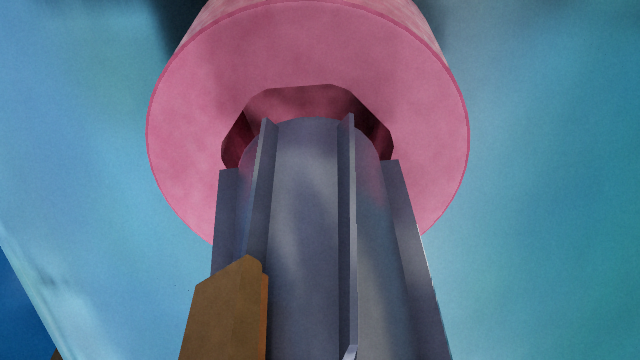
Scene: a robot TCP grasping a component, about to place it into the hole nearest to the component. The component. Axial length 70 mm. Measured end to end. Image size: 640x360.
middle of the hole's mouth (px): (307,161)
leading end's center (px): (309,173)
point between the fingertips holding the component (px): (328,330)
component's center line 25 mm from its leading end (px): (315,242)
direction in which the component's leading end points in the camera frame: [-0.08, -0.69, 0.72]
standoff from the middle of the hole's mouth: 7.5 mm
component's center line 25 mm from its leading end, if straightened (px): (306,232)
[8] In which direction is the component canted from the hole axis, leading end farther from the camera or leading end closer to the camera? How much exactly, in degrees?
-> 8° closer
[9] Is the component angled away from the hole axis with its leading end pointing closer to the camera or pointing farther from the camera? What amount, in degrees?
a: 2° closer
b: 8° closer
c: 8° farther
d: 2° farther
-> b
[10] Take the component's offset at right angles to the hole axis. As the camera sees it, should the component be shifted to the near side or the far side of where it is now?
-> the far side
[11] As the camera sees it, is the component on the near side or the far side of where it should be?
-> the near side
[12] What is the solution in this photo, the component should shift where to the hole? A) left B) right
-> A
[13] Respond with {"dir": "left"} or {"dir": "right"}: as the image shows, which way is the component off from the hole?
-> {"dir": "right"}
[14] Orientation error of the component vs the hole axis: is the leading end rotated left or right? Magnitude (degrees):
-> 5° left
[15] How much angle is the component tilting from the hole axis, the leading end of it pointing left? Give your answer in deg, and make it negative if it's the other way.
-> 5
